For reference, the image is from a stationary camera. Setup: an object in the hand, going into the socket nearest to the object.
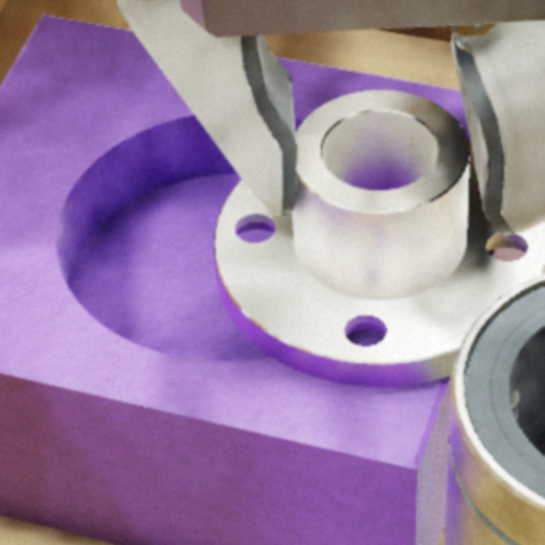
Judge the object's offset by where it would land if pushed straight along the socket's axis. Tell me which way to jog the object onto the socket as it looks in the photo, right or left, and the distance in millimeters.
Left, 25 millimeters

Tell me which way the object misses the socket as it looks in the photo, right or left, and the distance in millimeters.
Right, 25 millimeters

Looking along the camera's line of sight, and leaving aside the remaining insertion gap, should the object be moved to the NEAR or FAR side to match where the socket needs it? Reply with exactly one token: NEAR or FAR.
FAR
